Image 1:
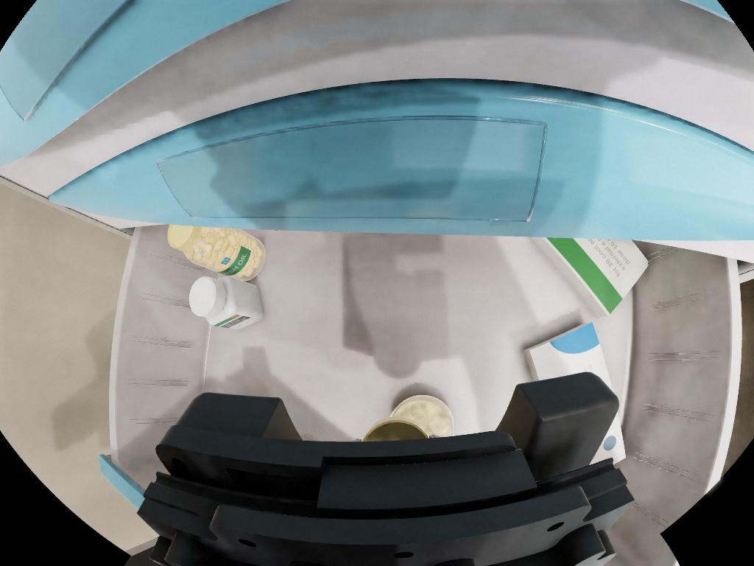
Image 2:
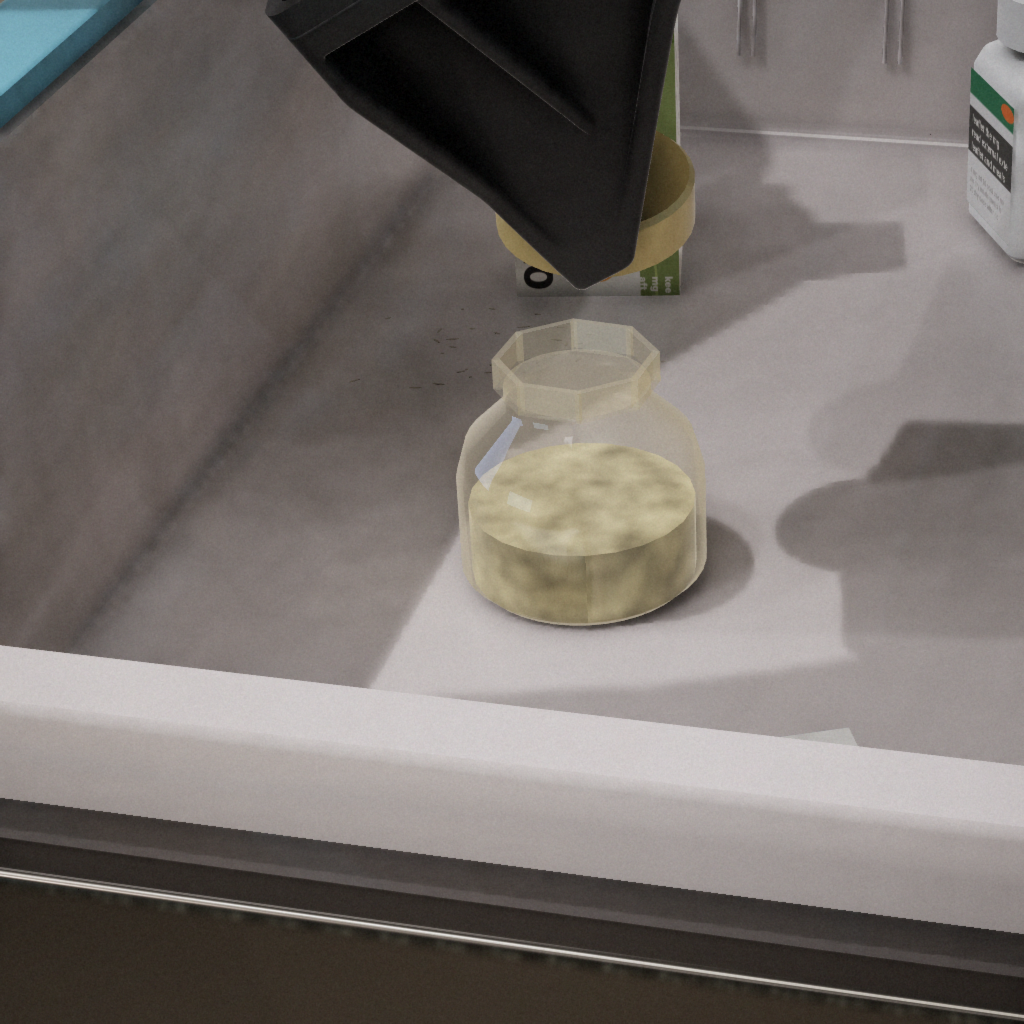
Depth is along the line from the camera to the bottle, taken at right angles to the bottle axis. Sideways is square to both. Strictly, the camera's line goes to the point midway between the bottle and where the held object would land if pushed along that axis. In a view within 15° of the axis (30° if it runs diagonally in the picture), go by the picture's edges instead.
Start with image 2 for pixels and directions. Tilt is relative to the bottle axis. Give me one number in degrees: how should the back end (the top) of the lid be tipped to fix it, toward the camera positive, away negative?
-12°

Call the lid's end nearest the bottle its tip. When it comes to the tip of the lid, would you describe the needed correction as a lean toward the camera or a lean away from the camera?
Toward

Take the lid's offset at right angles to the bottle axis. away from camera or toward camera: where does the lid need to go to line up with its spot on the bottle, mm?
toward camera, 7.2 mm

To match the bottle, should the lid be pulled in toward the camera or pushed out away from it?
Pulled in

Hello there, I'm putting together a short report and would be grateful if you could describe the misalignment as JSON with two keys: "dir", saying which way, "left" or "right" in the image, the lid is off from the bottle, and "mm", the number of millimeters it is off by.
{"dir": "right", "mm": 4.7}

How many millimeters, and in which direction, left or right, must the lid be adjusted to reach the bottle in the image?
4.7 mm, left

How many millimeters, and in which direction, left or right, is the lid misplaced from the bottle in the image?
4.7 mm, right
